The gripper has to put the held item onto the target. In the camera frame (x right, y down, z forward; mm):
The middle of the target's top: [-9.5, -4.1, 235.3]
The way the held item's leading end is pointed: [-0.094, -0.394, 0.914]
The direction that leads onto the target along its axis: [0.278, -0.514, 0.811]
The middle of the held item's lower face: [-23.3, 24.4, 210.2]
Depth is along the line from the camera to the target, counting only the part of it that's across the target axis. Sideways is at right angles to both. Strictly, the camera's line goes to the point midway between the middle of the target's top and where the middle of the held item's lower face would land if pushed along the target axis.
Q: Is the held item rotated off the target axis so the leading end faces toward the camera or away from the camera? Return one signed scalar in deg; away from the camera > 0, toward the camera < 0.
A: 18.5
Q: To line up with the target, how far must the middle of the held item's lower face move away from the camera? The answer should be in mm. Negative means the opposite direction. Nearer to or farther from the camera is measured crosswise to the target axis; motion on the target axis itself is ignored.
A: -10.9
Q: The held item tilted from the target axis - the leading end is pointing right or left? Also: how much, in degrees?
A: Left, 14.5°
